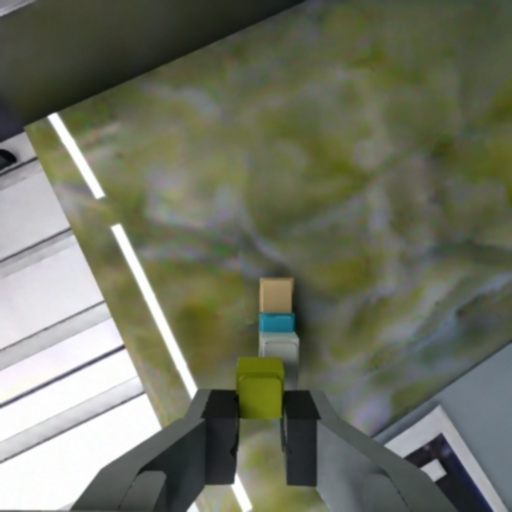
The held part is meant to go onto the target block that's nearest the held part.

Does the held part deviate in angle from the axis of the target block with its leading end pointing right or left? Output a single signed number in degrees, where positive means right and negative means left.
1

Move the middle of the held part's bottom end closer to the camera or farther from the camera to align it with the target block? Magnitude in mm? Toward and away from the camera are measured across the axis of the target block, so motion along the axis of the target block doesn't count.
Farther, 1.2 mm

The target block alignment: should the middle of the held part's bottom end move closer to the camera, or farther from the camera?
Farther

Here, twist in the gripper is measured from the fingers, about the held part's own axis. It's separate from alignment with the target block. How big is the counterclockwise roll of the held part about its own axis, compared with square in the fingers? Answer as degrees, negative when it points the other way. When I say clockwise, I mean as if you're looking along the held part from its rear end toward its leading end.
1

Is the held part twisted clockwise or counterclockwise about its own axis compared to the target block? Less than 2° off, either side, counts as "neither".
neither

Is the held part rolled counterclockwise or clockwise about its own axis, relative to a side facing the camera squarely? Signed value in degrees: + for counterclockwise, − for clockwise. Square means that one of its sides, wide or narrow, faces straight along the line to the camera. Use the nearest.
-1

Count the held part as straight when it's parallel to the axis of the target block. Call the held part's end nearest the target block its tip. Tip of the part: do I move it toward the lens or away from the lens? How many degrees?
Away from the lens, 5°

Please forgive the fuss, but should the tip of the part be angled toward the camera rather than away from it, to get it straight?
No

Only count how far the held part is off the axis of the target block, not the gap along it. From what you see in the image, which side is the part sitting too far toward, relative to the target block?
The left

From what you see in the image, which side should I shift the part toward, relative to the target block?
The right

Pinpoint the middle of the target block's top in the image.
[280, 370]

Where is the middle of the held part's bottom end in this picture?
[259, 377]

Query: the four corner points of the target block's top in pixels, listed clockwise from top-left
[262, 342], [297, 342], [297, 398], [262, 398]

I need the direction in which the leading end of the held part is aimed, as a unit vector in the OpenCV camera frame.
[0.00, -0.05, 1.00]

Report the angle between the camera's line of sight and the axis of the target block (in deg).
26°

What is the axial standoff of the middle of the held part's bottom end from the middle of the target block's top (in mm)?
5.5 mm

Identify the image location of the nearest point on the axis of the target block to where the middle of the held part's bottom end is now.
[281, 377]

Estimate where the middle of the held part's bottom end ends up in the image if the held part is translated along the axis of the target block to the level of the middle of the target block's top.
[259, 370]
